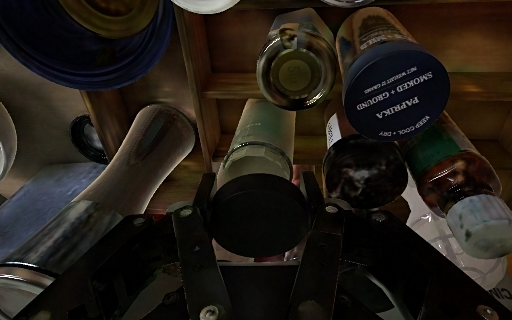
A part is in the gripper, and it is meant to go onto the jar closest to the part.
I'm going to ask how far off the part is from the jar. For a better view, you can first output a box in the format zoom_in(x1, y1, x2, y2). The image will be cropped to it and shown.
zoom_in(150, 80, 340, 270)
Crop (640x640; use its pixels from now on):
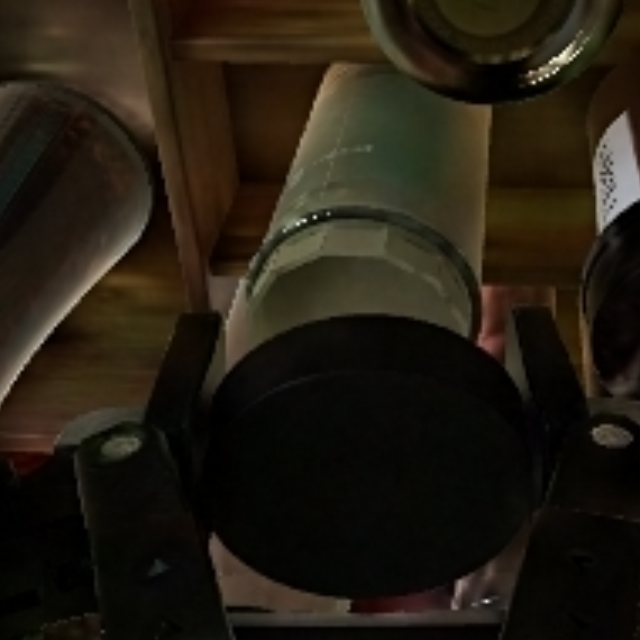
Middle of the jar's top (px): [356, 340]
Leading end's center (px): [366, 438]
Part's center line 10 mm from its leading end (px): [367, 487]
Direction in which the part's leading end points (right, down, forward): [-0.01, -0.59, 0.81]
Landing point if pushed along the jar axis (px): [392, 289]
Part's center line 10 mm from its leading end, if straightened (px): [358, 485]

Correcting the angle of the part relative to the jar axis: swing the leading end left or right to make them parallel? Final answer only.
Right

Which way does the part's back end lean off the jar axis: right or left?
Right

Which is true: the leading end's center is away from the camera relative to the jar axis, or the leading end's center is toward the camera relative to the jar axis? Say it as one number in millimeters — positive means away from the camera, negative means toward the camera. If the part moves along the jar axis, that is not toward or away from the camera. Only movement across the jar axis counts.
-14.0

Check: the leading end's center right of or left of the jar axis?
Right

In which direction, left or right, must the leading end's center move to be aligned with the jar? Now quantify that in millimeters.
5.0 mm left
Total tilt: 8°
